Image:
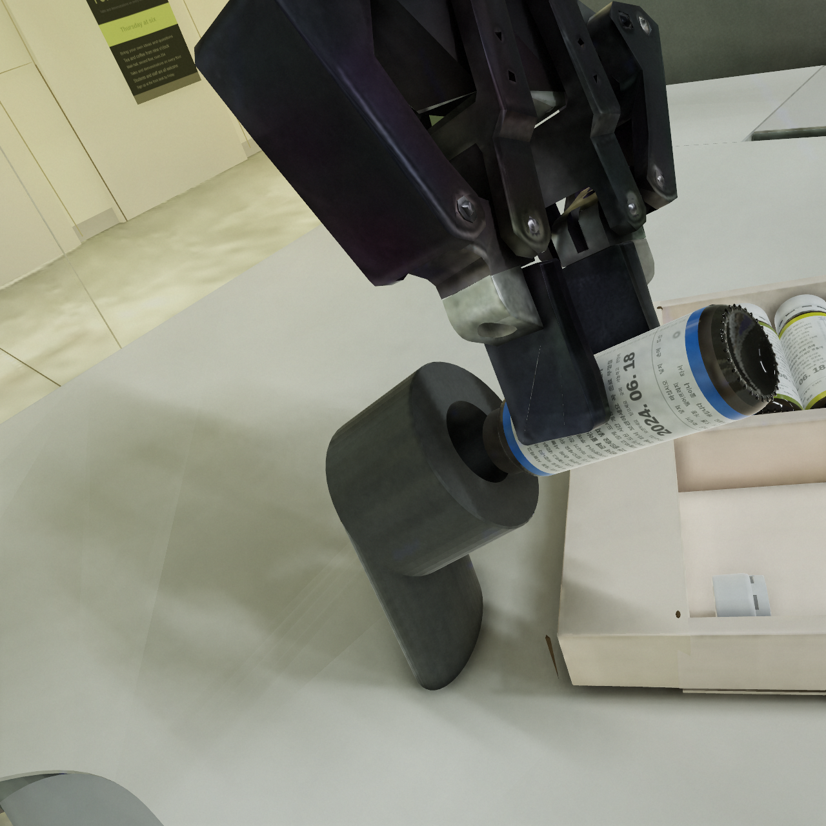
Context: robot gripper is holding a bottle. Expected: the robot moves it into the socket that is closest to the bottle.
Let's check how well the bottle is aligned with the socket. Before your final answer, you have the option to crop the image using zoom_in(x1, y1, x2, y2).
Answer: zoom_in(320, 230, 760, 670)
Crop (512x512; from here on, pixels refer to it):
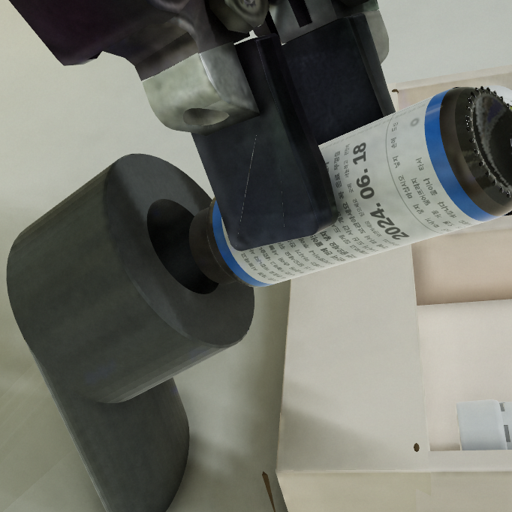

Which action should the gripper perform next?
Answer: Tilt the bottle's rear end 8° up in the image and 15° away from the camera, pivoting on its leading end. Shift the bottle 4 mm up in the image. Then slide it straight in.
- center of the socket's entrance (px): (184, 245)
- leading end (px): (218, 245)
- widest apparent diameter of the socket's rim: 107 px
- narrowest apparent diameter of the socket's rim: 54 px
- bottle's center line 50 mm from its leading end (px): (402, 179)
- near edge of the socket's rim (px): (160, 260)
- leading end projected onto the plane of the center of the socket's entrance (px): (194, 260)
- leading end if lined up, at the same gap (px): (208, 230)
